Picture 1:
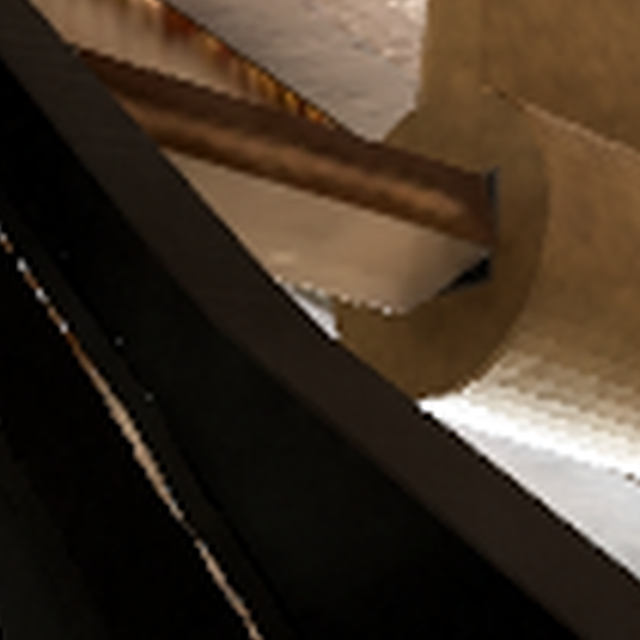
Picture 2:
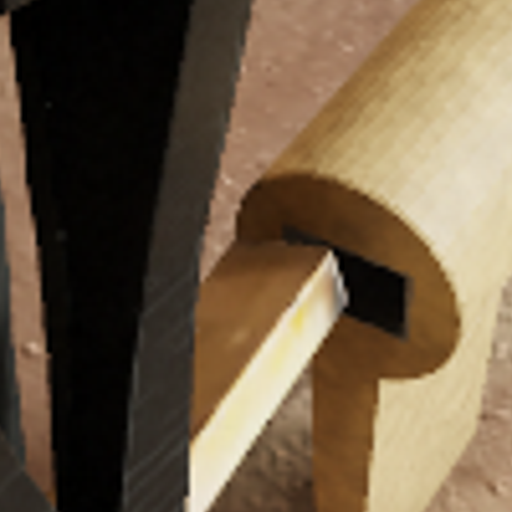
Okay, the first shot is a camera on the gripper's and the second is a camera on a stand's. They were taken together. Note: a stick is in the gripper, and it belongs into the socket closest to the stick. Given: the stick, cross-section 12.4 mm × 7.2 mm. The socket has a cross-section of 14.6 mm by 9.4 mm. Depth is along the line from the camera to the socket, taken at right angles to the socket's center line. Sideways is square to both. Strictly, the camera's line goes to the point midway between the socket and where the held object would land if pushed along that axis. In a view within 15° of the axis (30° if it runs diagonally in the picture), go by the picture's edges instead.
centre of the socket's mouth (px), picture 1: [434, 239]
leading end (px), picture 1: [448, 247]
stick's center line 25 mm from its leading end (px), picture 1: [204, 175]
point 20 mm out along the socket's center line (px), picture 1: [260, 175]
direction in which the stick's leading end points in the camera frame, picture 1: [0.78, 0.34, 0.53]
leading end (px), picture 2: [293, 266]
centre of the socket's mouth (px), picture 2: [345, 283]
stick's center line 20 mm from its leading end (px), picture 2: [209, 387]
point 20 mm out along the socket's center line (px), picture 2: [252, 401]
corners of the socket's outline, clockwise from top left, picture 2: [287, 226], [407, 277], [403, 338], [287, 289]
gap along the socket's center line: 3 mm
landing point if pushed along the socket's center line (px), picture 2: [306, 251]
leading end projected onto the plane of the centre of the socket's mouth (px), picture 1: [471, 255]

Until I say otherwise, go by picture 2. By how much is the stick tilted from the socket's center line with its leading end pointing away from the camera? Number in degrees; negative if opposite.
+3.3

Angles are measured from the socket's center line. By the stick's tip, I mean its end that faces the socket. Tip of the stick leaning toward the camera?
No

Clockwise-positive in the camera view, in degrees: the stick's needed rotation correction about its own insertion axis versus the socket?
18.9°

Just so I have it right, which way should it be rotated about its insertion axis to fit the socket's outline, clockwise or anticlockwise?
Clockwise

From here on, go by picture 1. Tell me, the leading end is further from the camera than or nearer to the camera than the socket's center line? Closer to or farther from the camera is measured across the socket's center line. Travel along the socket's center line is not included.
nearer
